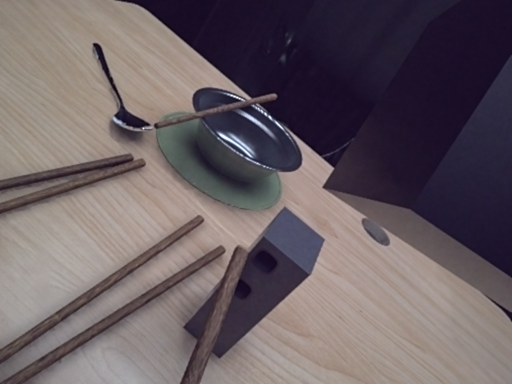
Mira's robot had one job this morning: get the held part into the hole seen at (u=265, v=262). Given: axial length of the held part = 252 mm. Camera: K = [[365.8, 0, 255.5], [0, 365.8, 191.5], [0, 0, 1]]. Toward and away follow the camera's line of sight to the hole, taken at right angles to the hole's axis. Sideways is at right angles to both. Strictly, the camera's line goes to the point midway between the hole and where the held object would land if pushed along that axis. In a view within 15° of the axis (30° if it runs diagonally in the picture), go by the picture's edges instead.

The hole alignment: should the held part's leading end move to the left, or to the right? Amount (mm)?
Right, 13.8 mm

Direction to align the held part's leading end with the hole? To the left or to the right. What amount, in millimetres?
Right, 13.8 mm

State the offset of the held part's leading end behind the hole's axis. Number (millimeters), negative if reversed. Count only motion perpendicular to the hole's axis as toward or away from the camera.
-2.2

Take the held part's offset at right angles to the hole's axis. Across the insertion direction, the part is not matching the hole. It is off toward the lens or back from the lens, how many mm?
Toward the lens, 2.2 mm.

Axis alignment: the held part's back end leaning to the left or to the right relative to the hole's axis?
Right

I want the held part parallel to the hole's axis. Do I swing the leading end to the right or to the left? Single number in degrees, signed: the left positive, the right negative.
-11

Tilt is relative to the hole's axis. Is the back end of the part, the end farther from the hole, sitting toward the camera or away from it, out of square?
Away from it
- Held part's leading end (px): (241, 249)
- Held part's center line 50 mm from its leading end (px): (209, 332)
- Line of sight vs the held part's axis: 47 deg
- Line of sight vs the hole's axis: 38 deg
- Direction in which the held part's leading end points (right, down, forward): [0.24, -0.57, 0.79]
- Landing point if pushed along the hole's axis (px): (246, 244)
